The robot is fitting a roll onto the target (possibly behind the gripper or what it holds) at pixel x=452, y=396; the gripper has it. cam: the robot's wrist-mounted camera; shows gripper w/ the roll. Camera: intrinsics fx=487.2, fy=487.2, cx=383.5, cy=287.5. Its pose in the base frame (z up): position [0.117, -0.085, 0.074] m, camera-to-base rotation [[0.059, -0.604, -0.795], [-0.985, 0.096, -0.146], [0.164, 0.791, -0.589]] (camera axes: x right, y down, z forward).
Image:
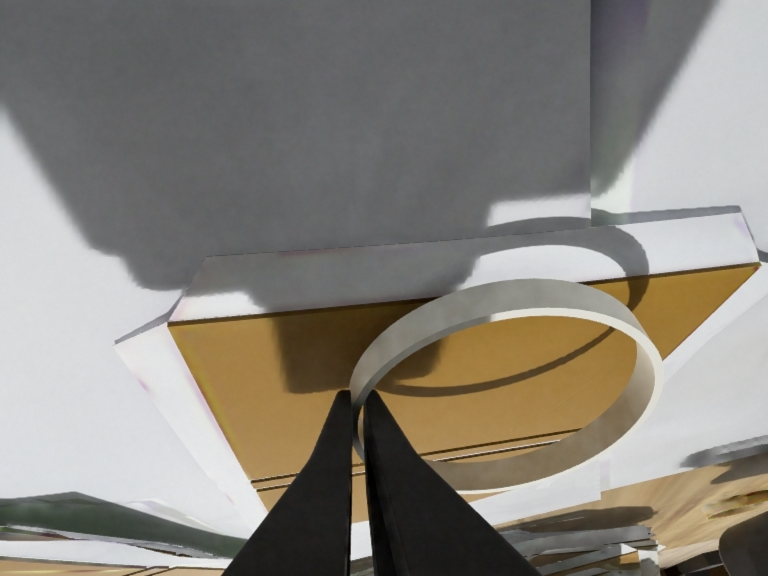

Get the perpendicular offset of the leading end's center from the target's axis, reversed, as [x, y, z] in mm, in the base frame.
[-32.4, 2.9, 0.0]
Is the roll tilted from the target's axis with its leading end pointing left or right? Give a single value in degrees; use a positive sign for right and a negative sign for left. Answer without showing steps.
1.4
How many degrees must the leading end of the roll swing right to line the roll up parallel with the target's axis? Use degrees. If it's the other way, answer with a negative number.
-1.4
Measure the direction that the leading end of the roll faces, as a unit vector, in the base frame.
[-0.20, -0.09, -0.97]
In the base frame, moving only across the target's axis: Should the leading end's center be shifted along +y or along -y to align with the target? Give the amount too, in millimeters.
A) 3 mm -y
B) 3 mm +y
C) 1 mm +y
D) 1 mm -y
B
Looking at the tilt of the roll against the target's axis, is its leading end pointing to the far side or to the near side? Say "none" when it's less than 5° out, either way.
far side
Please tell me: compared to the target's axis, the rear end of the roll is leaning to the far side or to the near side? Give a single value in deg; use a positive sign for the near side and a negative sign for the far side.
12.8
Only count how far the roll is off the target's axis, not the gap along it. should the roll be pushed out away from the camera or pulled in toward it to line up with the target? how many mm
pushed out away from the camera, 30 mm
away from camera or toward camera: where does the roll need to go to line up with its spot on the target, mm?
away from camera, 30 mm
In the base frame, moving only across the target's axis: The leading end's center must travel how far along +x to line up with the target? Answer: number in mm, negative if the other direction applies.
-32
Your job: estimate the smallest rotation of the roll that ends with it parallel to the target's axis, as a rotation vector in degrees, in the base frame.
[5, -12, 0]
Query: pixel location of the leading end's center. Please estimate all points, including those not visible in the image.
(495,390)
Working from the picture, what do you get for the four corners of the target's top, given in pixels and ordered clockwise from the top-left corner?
(163,330), (766,267), (593,429), (248,480)
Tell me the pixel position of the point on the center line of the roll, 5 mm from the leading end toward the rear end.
(499,405)
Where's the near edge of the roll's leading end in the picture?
(471,286)
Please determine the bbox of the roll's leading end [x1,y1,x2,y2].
[348, 278, 645, 466]
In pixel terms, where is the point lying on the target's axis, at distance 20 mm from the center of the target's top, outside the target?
(468,454)
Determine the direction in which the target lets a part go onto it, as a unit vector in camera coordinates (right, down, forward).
[-0.16, -0.79, 0.59]
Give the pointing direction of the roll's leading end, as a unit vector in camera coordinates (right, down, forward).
[-0.08, -0.66, 0.75]
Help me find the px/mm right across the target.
2.9
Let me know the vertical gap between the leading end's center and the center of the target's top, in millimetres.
14
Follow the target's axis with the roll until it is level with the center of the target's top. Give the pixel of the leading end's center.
(481,348)
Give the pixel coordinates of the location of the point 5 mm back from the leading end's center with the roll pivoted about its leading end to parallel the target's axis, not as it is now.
(500,407)
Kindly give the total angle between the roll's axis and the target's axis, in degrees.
12.8
